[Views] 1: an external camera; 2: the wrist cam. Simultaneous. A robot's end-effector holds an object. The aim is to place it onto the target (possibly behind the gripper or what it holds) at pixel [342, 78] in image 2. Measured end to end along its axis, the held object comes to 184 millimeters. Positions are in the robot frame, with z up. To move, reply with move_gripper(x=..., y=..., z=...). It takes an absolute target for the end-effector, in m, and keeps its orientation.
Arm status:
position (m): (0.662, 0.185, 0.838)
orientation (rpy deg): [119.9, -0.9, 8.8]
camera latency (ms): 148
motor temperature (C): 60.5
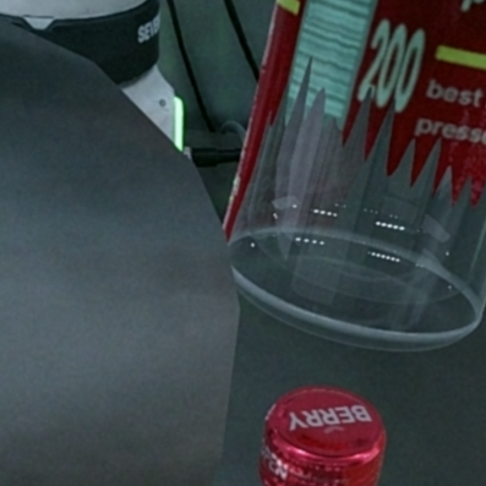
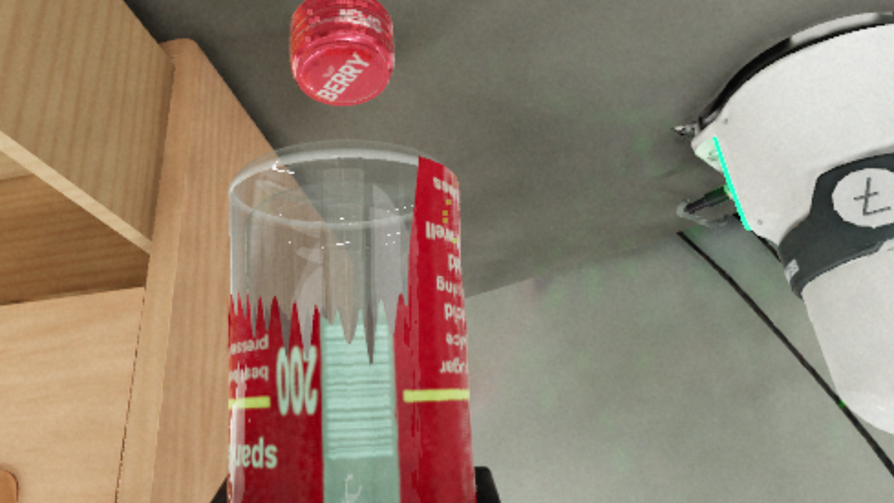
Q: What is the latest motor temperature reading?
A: 60.5 C
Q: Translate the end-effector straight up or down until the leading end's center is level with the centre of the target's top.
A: move_gripper(x=0.662, y=0.185, z=0.806)
